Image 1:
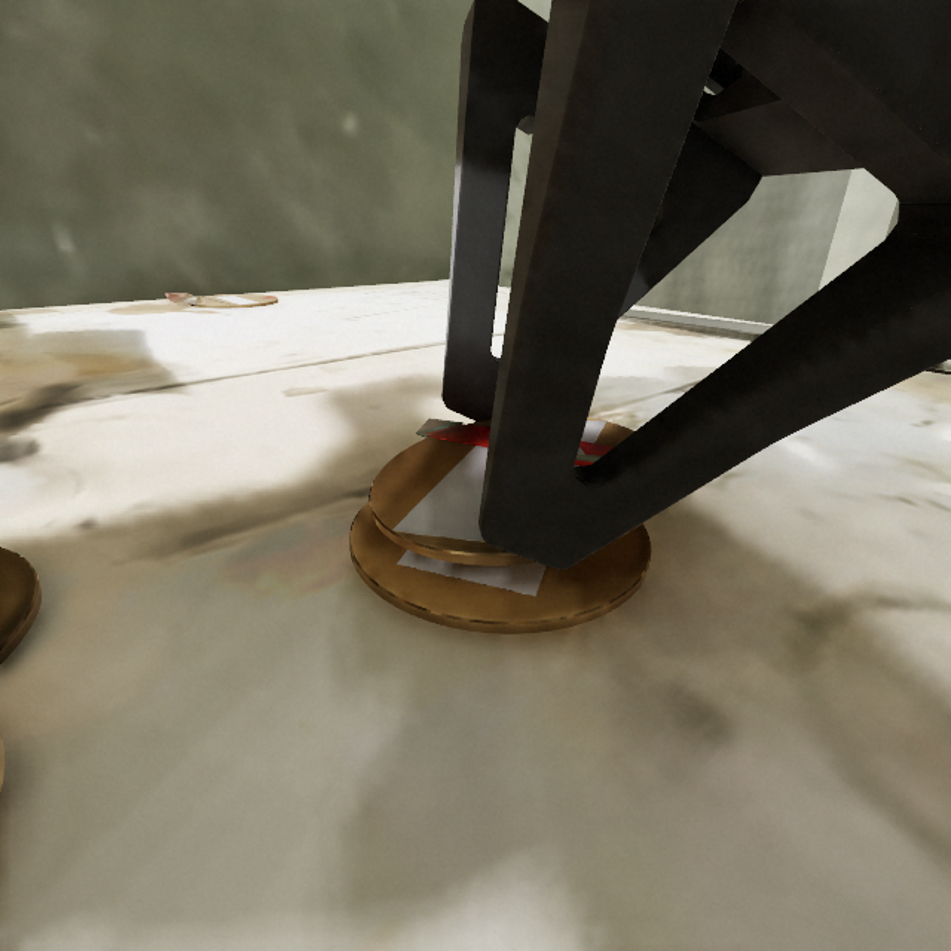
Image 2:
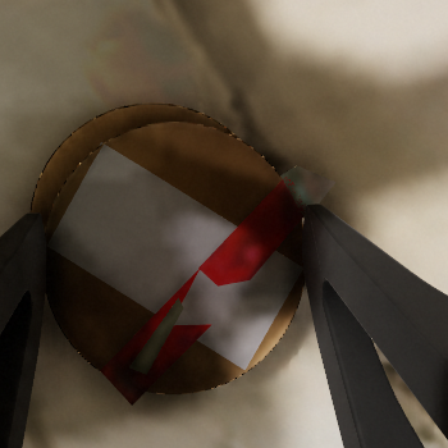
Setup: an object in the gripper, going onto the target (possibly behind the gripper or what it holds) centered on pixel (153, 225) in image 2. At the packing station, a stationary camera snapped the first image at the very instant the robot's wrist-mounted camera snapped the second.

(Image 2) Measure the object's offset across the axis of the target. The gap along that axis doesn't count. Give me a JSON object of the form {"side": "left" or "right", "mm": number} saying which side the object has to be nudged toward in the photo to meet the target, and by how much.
{"side": "left", "mm": 4}

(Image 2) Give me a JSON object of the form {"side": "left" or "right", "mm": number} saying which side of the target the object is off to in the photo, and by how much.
{"side": "right", "mm": 4}

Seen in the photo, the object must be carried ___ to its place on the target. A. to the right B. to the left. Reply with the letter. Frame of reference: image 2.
B

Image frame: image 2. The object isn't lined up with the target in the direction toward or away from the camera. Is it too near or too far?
Too far

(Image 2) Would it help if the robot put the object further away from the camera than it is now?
No

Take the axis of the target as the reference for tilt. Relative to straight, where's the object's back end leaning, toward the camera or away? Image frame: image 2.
It's leaning toward the camera.

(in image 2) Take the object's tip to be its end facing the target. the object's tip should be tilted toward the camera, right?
yes

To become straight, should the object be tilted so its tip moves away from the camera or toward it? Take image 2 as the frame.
It should be tilted so its tip moves toward the camera.
